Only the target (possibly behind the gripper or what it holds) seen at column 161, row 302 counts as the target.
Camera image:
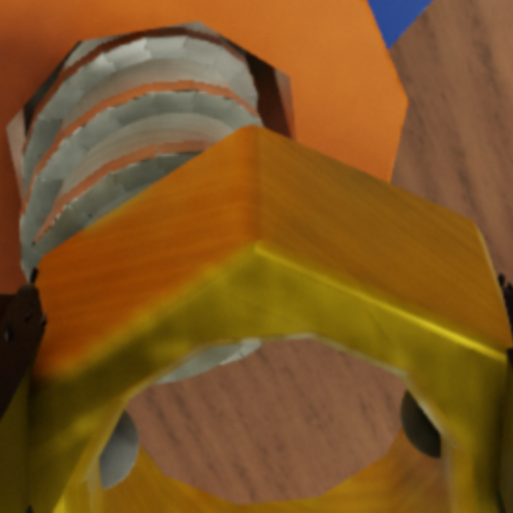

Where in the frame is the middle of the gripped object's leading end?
(267, 353)
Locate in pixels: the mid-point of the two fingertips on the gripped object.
(274, 371)
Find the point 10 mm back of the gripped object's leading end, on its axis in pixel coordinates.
(270, 450)
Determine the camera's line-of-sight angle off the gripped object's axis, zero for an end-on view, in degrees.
33°
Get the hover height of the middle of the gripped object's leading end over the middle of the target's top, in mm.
6 mm
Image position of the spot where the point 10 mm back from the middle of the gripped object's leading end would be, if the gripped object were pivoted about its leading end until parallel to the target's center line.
(290, 476)
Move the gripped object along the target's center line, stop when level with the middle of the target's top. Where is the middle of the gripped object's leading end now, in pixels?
(255, 292)
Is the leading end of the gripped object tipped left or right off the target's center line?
right
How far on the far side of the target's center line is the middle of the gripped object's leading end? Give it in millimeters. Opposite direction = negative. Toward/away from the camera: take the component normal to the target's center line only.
1
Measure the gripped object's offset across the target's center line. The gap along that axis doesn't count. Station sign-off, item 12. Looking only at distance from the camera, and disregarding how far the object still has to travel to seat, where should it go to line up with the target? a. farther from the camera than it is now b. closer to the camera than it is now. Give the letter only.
b
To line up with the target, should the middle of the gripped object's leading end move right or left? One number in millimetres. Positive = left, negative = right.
7
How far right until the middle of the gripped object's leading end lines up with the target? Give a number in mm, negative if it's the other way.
-7
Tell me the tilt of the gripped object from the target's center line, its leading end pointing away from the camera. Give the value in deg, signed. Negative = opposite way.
12
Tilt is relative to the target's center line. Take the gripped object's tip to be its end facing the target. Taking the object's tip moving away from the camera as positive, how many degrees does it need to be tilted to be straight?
-12°
